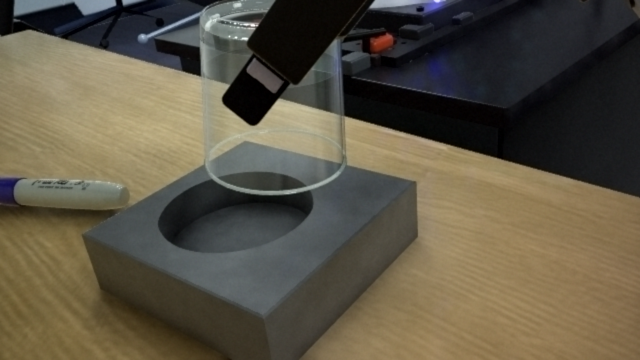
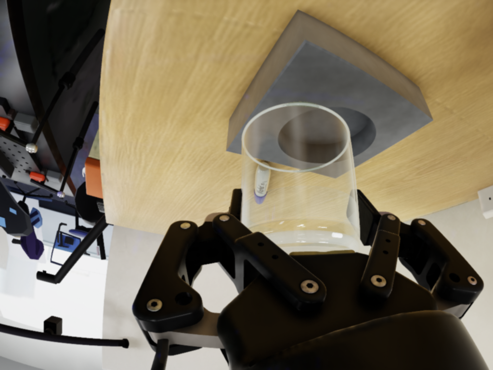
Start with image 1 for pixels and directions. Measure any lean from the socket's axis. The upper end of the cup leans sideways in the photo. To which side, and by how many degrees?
Right, 6°

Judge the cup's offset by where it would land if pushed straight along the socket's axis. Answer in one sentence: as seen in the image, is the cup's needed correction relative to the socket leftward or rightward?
Its needed correction is leftward.

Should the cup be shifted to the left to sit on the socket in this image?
Yes

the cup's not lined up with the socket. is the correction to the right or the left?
to the left

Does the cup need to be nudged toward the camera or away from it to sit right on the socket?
Toward it

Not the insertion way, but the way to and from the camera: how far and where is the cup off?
22.0 mm too far from the camera

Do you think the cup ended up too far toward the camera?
No

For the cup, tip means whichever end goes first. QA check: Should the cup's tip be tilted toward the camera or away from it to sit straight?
The tip should be tilted 2° toward the camera.
